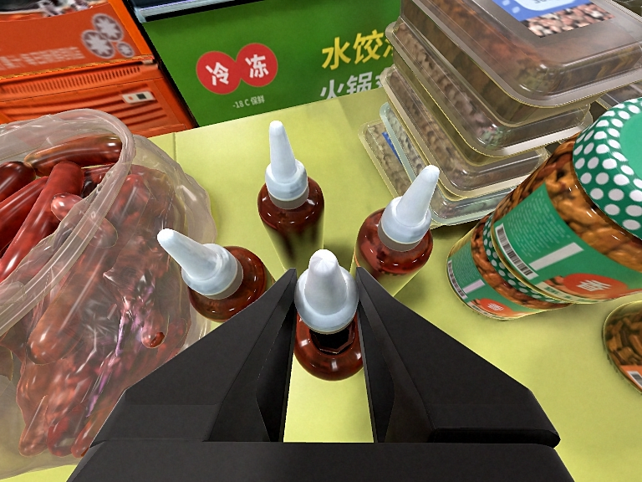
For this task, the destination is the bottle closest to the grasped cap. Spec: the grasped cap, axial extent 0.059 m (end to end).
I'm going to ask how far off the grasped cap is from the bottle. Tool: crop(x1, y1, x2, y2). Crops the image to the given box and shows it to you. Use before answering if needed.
crop(250, 250, 380, 380)
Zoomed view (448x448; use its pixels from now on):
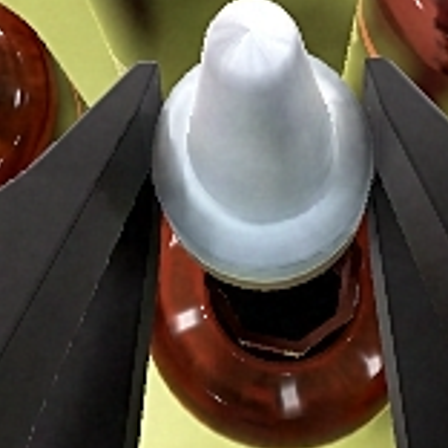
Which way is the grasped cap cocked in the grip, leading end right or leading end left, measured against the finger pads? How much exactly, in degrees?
0°
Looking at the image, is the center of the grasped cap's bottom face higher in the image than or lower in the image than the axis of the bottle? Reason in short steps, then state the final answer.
Leading end at [264, 184], bottle at [283, 266]
Gap along the axis ≈ 5.2 mm
Pushed straight on, it lands at [265, 191]
Its miss has a component of 74.4 px up in the image
Scale that way ≈ 7.29 px/mm
Offset = 74.4 / 7.29 = 10.2 mm
=> Higher
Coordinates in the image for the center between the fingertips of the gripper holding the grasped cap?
[262, 96]
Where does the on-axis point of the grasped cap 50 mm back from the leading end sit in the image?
[257, 68]
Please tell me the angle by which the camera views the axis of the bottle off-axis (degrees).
6°
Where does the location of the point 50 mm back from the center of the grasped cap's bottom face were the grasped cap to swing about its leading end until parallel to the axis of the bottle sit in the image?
[256, 71]
